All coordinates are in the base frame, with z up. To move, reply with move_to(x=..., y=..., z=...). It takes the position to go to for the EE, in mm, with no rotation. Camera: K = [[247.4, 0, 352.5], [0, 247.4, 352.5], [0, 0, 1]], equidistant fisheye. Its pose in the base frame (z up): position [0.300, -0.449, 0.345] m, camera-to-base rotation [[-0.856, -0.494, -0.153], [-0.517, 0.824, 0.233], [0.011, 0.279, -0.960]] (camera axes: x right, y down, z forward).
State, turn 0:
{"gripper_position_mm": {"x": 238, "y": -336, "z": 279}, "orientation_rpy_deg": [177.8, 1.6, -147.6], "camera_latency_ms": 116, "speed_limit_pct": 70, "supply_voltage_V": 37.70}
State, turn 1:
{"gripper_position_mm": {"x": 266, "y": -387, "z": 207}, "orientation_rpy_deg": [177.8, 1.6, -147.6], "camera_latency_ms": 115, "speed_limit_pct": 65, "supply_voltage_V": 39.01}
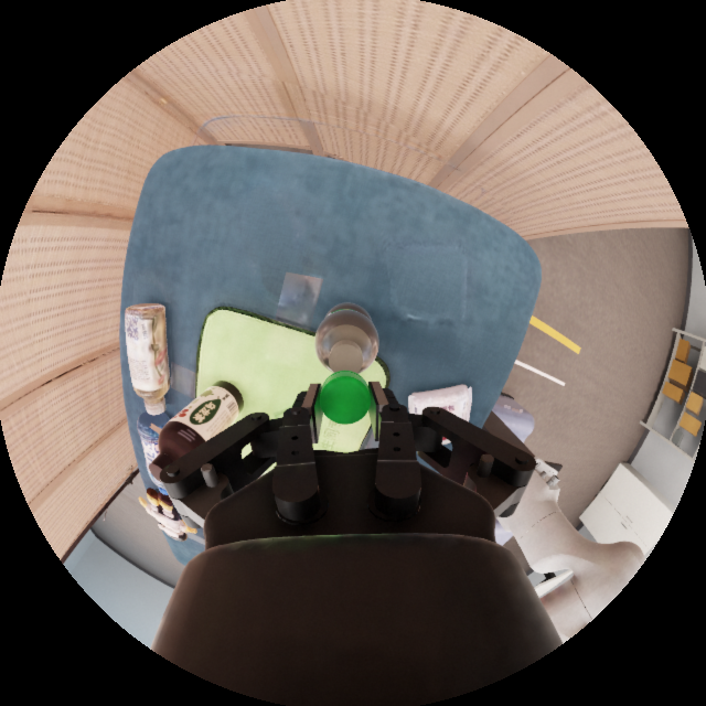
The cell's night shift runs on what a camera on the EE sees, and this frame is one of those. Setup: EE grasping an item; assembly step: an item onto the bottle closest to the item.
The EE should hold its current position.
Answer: move_to(x=266, y=-387, z=207)
